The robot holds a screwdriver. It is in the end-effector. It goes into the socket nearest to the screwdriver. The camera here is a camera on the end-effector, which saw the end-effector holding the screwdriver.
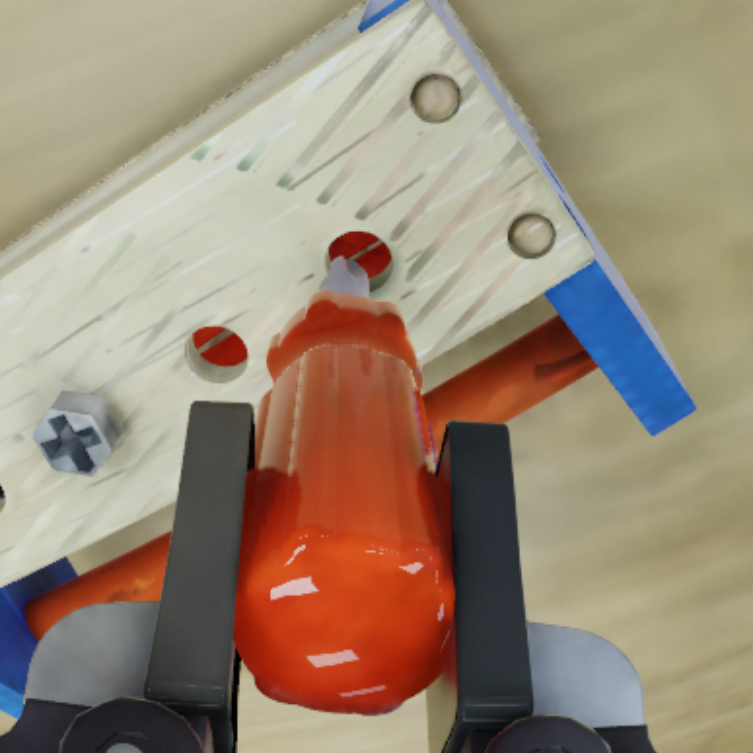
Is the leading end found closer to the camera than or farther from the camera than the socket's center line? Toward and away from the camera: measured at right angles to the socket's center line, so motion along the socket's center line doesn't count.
farther
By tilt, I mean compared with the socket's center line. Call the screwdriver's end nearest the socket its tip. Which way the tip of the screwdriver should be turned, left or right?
It should be turned to the right.
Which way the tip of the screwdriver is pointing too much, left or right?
It points too much to the left.
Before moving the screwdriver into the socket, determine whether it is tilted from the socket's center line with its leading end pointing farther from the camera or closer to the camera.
farther
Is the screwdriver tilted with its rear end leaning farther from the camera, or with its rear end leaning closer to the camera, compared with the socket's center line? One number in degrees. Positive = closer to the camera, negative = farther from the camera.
5
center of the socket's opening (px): (358, 262)
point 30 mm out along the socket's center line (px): (350, 315)
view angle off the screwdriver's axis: 16 degrees
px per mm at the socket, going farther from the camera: 4.2
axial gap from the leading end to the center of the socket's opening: 1.7 mm
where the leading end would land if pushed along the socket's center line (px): (344, 263)
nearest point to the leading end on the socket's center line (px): (358, 265)
